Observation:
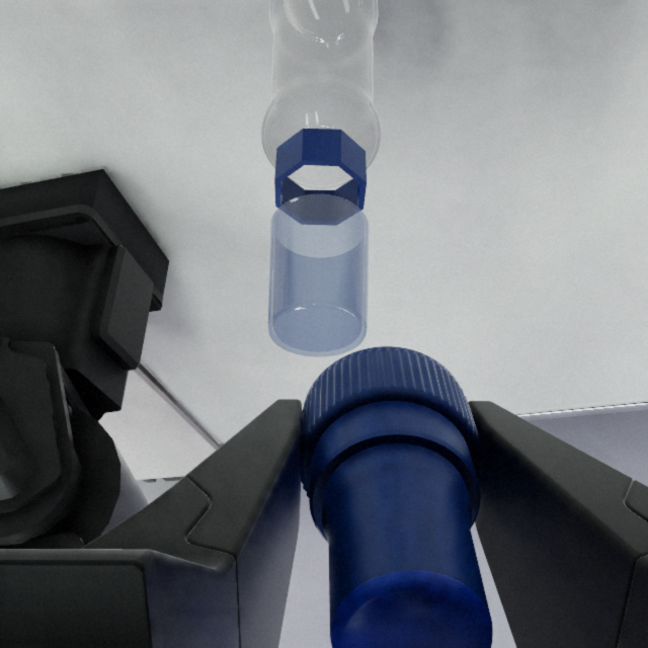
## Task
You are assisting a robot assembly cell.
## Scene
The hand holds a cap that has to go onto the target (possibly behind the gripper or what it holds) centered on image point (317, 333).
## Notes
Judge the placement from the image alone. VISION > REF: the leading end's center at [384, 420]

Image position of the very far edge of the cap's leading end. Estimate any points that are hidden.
[383, 487]
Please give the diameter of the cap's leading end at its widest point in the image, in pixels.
165 px
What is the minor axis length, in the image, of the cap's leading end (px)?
141 px
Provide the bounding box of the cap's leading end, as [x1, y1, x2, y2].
[302, 346, 467, 487]
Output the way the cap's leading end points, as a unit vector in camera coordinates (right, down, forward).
[0.02, -0.40, 0.92]
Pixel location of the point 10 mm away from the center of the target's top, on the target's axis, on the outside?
[316, 376]
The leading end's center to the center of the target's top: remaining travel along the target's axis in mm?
24.9 mm
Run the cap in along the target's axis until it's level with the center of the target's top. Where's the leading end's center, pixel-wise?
[379, 299]
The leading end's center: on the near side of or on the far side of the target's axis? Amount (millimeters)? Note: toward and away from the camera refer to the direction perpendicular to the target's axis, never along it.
Near side, 11.8 mm
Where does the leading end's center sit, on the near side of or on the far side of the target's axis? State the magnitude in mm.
Near side, 11.8 mm
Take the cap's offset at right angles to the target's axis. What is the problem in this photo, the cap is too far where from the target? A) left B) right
B
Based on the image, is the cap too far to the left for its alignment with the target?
No
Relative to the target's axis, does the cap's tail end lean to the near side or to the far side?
Near side
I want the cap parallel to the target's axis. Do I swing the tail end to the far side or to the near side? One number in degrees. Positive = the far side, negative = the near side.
33
